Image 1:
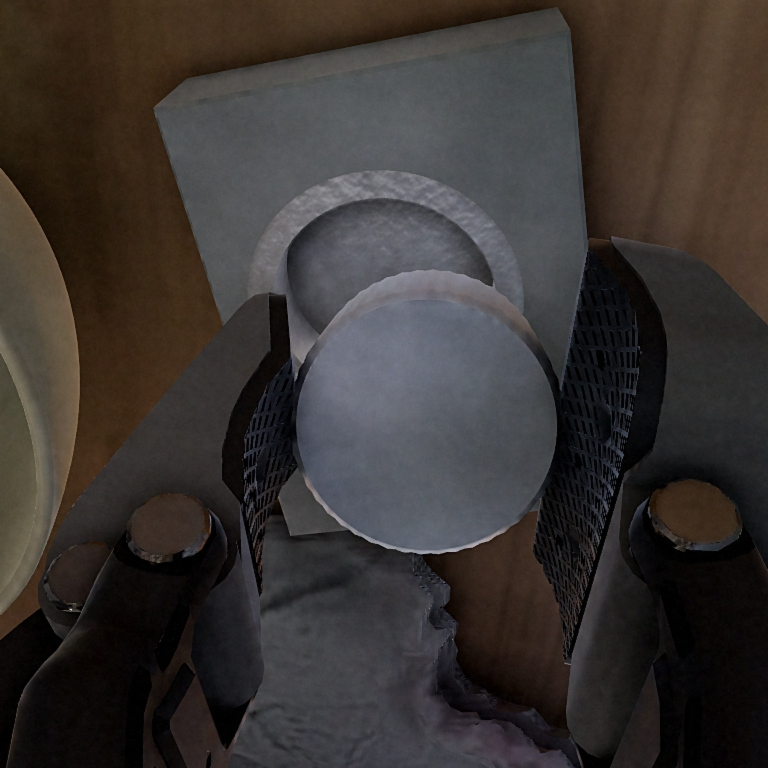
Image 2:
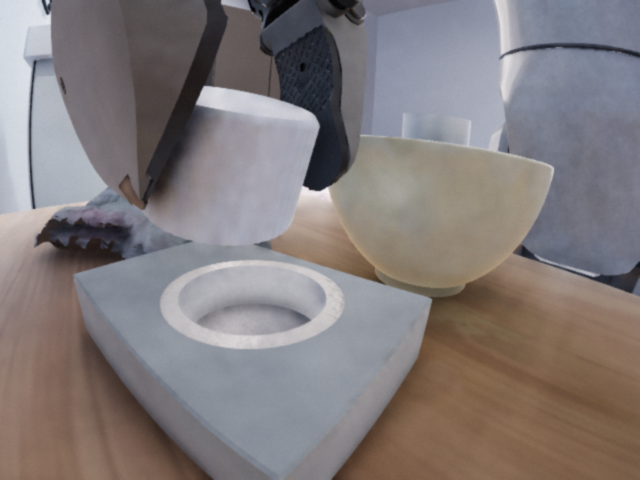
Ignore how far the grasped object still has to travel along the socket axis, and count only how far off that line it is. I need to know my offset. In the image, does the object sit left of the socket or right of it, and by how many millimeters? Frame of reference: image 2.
Left of it, 8.3 mm

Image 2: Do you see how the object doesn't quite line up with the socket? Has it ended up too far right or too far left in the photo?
It's ended up too far left.

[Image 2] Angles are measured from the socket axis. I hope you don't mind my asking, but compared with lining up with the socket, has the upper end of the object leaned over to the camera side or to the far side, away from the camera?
Camera side

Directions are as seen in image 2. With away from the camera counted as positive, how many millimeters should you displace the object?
3.7 mm

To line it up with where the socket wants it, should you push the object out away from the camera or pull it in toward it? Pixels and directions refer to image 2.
Push out

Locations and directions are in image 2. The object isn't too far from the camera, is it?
No, it isn't.

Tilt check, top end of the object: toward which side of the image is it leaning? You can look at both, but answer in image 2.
Right
